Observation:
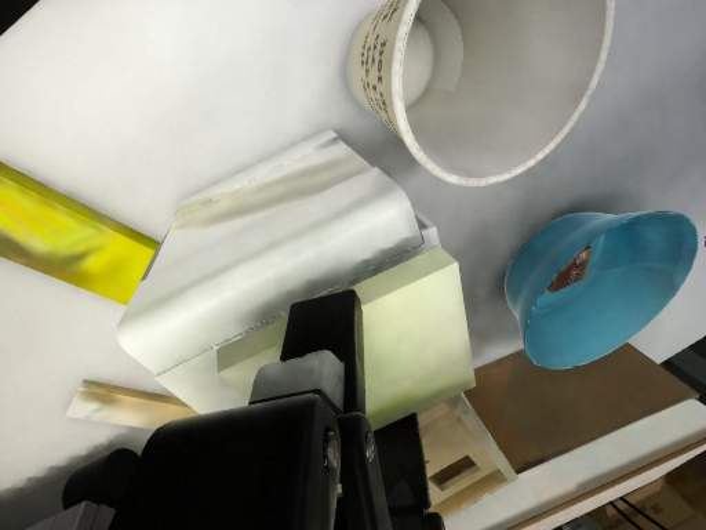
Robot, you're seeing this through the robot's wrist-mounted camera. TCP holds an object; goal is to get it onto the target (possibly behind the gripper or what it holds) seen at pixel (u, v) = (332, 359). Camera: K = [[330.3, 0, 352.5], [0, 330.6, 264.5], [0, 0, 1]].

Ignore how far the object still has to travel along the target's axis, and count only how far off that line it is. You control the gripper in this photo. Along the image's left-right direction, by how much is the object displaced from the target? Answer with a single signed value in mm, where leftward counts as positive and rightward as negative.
-11.1 mm
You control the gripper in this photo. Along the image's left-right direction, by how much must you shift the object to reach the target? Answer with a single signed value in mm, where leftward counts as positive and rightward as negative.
+11.1 mm
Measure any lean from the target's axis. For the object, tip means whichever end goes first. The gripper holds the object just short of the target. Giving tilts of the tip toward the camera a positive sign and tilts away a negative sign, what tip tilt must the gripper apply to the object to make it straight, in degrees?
-4.7°
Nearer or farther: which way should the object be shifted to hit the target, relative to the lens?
Farther
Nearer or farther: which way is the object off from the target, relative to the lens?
Nearer
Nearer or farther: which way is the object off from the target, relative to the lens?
Nearer
